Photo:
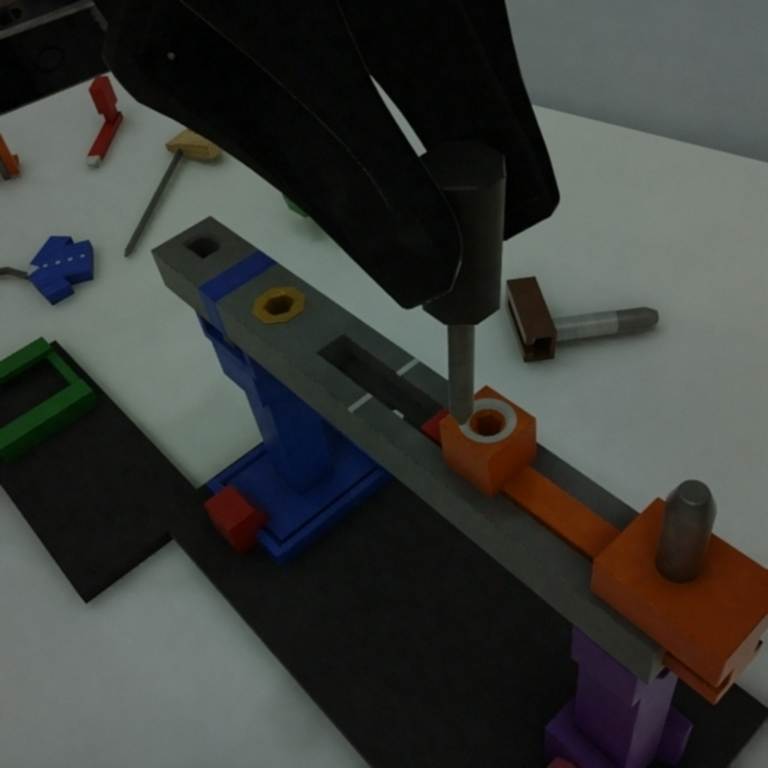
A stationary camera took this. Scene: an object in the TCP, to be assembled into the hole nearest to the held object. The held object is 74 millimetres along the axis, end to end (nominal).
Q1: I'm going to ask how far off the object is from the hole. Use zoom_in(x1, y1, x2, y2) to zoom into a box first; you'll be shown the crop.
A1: zoom_in(360, 320, 560, 520)
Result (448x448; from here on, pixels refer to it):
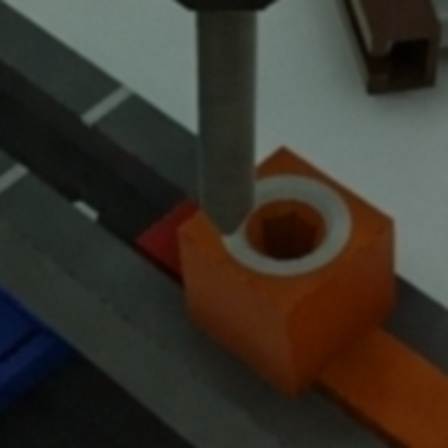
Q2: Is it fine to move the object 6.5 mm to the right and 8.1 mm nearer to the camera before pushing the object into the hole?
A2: No. That move goes the wrong way. Tilt the object's back end 4° to the left, pivoting on its lower end. Shift the object 6.5 mm to the right and 8.1 mm further from the camera. Then push it straight in.
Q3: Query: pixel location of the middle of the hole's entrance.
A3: (285, 224)
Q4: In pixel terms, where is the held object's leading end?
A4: (227, 230)
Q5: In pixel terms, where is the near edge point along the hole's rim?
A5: (288, 258)
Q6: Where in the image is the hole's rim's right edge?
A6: (329, 220)
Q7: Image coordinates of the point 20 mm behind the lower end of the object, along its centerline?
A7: (226, 105)
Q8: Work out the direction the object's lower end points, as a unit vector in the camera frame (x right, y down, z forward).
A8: [0.07, 0.67, 0.74]
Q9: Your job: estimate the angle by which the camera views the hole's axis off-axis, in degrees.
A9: 40
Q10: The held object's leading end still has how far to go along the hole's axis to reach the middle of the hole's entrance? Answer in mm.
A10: 9.4 mm
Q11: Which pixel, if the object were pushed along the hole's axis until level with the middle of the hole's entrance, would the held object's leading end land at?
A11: (232, 283)
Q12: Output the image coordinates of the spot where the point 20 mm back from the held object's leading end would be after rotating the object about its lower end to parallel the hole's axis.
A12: (214, 103)
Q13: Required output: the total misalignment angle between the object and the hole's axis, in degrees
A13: 4
